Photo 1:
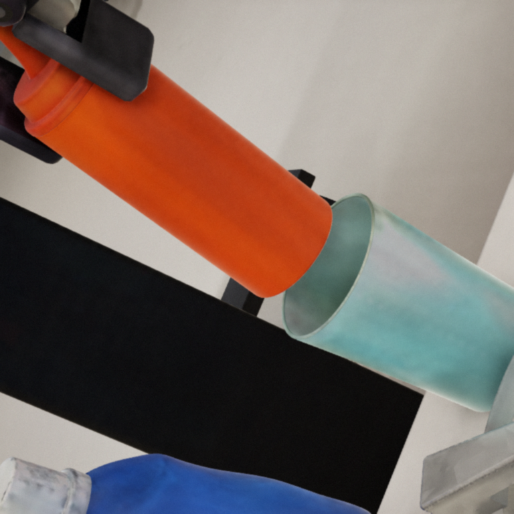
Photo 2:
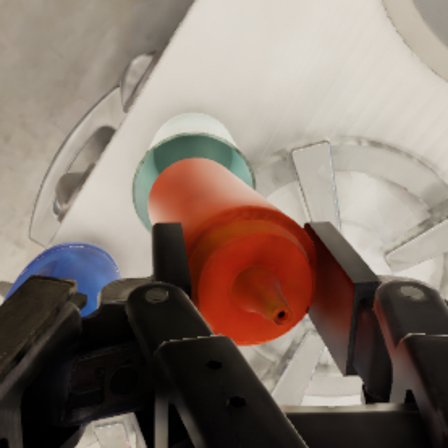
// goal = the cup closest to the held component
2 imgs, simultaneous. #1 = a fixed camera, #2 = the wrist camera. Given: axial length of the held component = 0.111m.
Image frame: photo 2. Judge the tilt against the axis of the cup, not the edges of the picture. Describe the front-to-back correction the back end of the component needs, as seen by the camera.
Leaning away from the camera
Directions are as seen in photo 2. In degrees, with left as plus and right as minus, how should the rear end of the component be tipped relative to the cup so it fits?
+8°
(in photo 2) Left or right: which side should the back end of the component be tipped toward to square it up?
Left
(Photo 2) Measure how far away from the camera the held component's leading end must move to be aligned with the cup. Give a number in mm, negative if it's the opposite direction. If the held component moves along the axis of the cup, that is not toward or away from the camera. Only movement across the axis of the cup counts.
-1
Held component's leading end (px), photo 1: (292, 249)
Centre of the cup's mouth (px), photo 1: (326, 265)
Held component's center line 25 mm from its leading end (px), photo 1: (229, 201)
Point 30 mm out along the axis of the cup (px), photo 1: (240, 222)
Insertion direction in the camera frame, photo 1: [0.83, 0.41, 0.37]
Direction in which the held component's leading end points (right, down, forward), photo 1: [0.73, 0.54, 0.41]
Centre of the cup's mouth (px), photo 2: (193, 193)
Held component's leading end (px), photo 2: (194, 204)
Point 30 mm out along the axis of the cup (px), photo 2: (194, 218)
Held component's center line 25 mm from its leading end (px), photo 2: (206, 220)
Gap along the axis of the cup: 12 mm
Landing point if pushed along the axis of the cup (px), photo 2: (194, 194)
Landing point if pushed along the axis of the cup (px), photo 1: (326, 266)
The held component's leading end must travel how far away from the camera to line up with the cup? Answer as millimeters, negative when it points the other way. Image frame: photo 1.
1
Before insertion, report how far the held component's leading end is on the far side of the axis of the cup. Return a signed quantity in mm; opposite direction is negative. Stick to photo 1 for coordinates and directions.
-1
